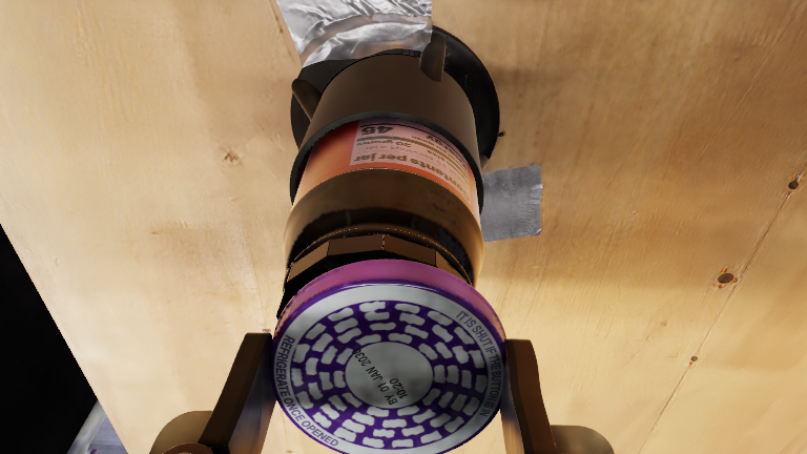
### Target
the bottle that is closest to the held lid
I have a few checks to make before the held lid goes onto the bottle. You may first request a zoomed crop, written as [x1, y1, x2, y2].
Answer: [180, 44, 590, 454]
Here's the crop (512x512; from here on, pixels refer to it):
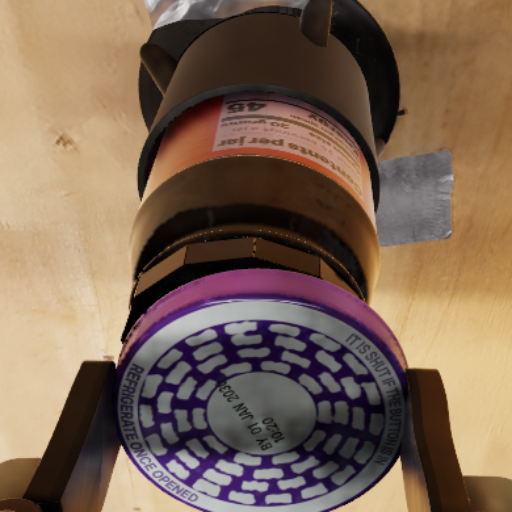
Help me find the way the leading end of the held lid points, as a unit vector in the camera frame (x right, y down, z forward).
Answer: [0.02, -0.45, 0.89]
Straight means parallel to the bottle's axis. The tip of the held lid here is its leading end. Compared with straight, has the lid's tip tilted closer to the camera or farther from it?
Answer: Farther from the camera.
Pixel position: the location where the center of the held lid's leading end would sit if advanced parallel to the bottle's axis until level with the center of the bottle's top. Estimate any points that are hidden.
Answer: [265, 351]
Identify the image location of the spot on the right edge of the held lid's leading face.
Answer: [408, 404]
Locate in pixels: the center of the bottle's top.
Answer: [244, 350]
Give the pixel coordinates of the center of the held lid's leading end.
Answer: [263, 393]
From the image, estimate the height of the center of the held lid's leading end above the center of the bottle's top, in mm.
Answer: 12.8
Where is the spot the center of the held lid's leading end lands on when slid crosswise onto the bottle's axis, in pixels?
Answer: [240, 392]
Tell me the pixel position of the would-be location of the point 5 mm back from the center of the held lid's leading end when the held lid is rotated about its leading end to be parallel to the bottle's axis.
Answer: [261, 411]
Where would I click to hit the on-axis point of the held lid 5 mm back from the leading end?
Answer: [262, 408]
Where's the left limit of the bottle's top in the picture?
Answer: [121, 342]
